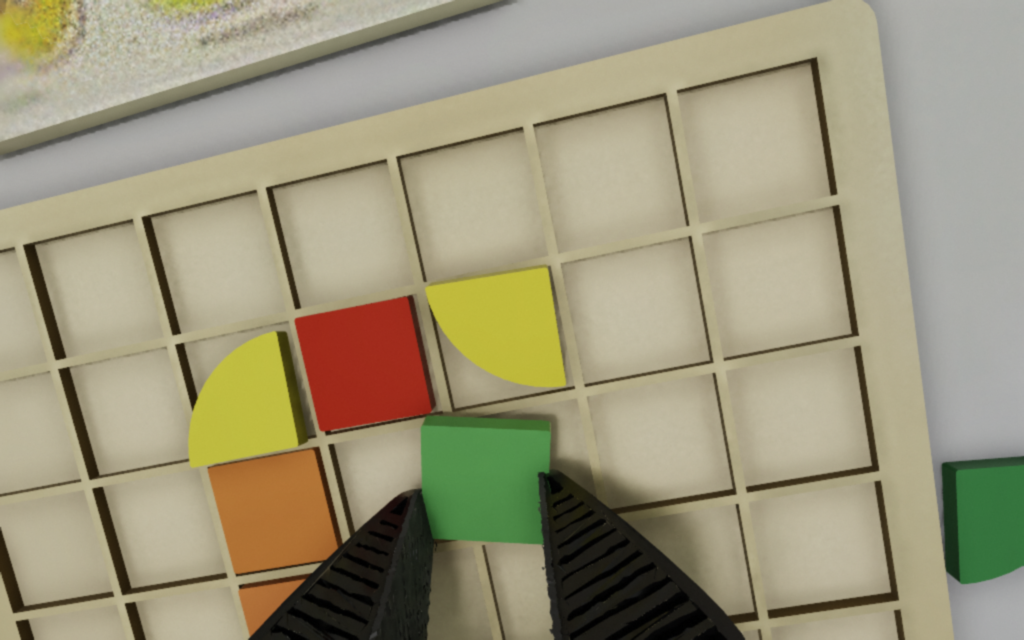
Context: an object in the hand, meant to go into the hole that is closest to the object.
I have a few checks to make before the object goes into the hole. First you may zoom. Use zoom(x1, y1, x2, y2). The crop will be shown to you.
zoom(310, 280, 650, 620)
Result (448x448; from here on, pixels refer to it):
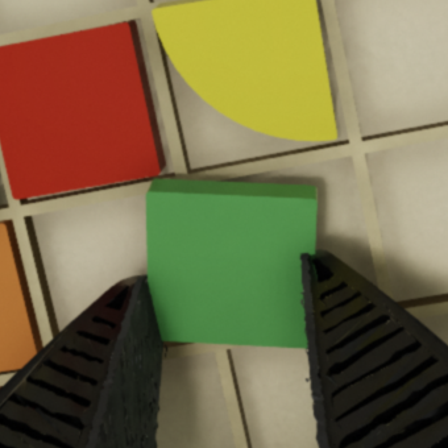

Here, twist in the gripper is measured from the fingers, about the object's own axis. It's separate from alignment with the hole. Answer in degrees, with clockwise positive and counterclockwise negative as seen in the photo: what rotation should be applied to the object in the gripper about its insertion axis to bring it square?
-12°

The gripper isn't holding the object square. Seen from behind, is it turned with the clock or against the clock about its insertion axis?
It's turned with the clock.

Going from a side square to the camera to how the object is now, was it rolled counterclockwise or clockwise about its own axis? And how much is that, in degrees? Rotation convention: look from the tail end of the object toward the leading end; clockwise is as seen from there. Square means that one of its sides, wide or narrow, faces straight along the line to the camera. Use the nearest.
9° counterclockwise

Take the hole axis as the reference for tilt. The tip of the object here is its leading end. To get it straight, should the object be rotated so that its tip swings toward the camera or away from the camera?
Away from the camera

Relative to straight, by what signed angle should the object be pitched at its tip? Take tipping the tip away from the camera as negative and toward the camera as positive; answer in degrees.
-8°

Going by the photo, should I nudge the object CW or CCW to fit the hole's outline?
Nudge it 14° CCW.

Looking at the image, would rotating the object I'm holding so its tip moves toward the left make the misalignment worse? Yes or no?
Yes

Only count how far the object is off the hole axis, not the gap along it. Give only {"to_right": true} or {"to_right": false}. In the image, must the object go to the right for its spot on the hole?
{"to_right": true}
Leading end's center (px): (233, 256)
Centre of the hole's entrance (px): (286, 248)
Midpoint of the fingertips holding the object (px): (230, 273)
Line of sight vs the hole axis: 21°
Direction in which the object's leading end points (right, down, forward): [0.06, -0.26, 0.96]

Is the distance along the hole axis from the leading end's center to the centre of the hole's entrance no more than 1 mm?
No
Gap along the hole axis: 6.3 mm
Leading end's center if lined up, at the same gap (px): (284, 262)
